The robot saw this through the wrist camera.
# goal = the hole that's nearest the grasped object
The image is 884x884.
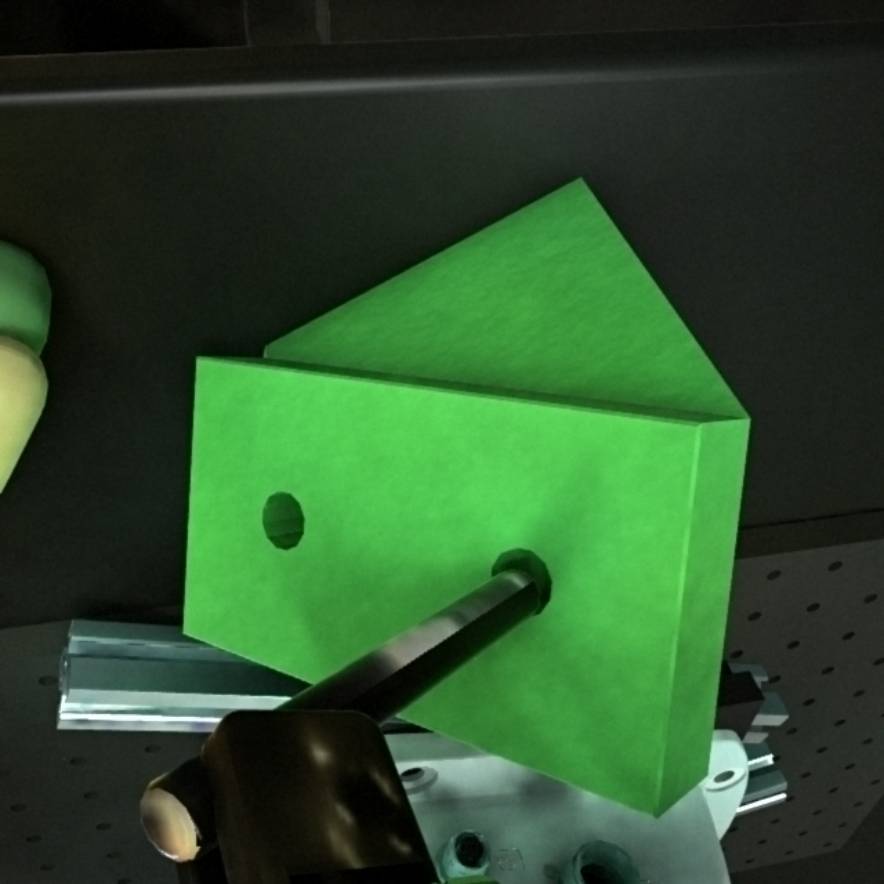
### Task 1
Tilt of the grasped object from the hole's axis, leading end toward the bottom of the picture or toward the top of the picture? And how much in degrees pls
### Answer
8° up

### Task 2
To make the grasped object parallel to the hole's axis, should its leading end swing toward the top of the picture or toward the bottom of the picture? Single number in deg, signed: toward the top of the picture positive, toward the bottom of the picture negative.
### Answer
-8

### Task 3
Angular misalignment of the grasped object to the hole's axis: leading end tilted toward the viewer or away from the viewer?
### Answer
away

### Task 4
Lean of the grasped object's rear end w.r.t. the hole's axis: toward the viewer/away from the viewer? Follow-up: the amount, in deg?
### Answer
4° toward
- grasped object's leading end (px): (520,591)
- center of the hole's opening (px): (520,582)
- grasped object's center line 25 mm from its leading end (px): (454,635)
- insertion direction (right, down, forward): [0.60, -0.05, 0.80]
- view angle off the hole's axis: 34°
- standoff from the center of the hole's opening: 1.2 mm
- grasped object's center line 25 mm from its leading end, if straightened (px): (439,617)
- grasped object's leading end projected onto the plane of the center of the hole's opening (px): (523,590)
